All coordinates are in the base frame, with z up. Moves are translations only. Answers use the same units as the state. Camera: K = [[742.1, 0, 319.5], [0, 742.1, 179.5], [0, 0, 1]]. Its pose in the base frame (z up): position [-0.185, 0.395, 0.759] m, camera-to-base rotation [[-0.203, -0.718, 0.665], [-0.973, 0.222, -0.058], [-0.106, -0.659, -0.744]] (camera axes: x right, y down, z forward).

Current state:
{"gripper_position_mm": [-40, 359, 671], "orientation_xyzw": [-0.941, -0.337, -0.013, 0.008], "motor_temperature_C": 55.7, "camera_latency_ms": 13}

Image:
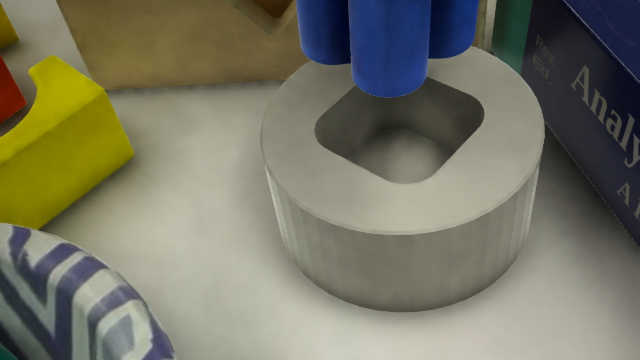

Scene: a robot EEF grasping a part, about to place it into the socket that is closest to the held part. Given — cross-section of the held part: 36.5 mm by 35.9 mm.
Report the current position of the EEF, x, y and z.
[-40, 359, 671]

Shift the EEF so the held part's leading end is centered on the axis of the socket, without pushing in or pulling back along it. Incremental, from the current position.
[-10, 0, 0]
